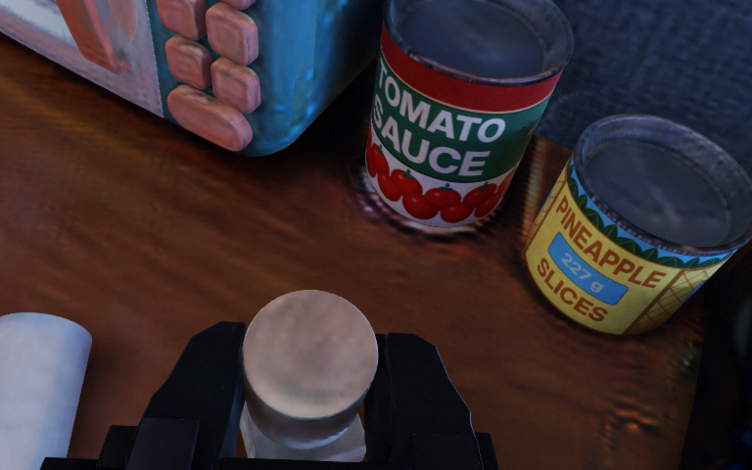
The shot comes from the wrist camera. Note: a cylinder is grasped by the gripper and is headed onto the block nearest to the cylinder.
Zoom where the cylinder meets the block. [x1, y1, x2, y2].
[180, 240, 410, 470]
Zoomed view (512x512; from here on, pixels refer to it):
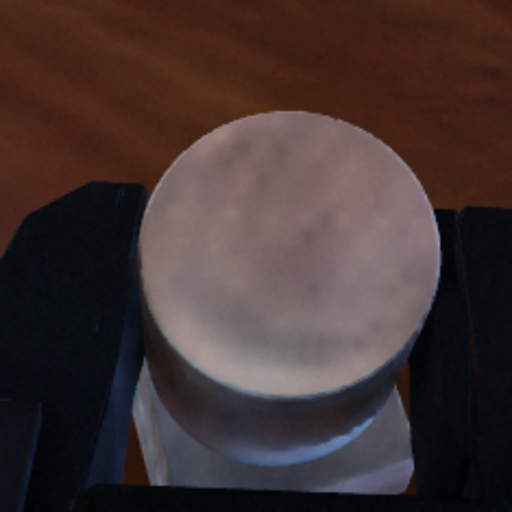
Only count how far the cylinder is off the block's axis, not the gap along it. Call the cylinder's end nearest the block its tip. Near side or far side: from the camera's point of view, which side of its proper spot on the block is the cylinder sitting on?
Near side
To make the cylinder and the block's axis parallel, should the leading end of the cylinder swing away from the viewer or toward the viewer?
Toward
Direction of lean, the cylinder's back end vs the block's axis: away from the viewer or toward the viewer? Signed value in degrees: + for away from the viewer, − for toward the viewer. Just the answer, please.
-5
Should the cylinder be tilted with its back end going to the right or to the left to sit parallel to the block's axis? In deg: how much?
1° left
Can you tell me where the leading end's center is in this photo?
(276, 334)
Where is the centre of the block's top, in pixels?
(271, 385)
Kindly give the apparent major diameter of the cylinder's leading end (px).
259
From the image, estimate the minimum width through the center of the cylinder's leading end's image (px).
252
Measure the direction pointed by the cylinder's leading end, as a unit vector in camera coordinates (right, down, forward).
[-0.15, 0.50, 0.85]
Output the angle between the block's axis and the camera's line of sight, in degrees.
20
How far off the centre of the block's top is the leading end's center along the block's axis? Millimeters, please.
21.6 mm
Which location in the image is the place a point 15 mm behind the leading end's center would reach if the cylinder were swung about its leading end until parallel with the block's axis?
(281, 280)
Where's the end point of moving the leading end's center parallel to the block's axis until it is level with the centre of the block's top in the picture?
(269, 400)
